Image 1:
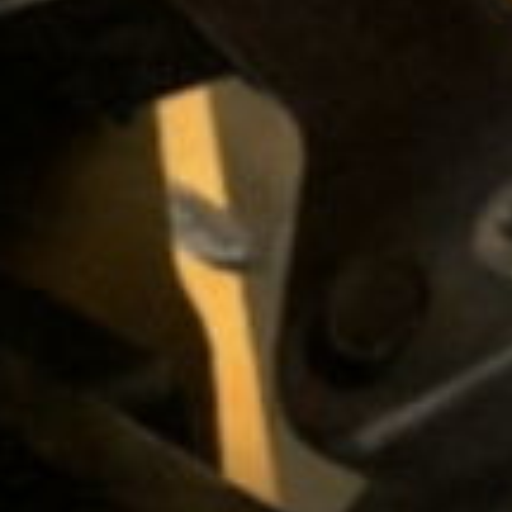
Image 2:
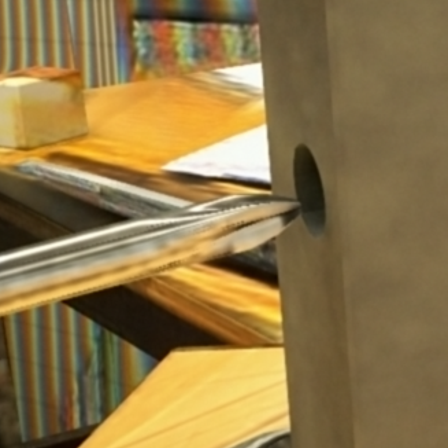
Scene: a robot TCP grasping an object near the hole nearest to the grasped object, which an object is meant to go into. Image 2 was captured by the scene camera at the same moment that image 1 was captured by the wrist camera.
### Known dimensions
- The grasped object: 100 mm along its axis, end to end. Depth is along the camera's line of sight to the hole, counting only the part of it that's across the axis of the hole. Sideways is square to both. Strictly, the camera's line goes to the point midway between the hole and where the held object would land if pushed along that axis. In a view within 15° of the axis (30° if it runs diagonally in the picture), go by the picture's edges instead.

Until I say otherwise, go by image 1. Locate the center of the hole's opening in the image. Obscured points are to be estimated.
[306, 252]
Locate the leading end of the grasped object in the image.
[259, 265]
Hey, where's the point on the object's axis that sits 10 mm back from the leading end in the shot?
[201, 228]
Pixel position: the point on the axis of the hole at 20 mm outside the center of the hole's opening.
[191, 184]
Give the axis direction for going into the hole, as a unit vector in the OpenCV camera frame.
[0.60, 0.37, 0.71]
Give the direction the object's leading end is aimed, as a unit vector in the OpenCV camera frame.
[0.61, 0.43, 0.66]
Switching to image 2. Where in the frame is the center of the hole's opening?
[309, 191]
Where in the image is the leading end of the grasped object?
[299, 206]
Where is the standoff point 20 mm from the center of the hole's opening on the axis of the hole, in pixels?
[115, 227]
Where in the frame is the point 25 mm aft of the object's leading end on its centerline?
[50, 271]
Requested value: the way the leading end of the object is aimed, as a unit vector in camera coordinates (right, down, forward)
[0.89, -0.24, 0.39]
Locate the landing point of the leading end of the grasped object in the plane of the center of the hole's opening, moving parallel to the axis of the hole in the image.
[323, 201]
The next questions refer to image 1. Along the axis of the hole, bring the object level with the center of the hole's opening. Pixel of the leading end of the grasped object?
[274, 273]
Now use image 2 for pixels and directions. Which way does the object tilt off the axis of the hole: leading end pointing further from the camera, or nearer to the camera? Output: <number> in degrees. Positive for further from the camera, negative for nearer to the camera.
-1
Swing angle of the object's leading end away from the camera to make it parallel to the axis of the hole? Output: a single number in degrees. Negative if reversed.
+1
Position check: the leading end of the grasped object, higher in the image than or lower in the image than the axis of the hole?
Lower
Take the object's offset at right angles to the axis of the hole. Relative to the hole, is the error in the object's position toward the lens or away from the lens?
Toward the lens
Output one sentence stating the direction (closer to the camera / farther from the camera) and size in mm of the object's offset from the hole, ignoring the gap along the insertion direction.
The object is 4.4 mm closer to the camera.
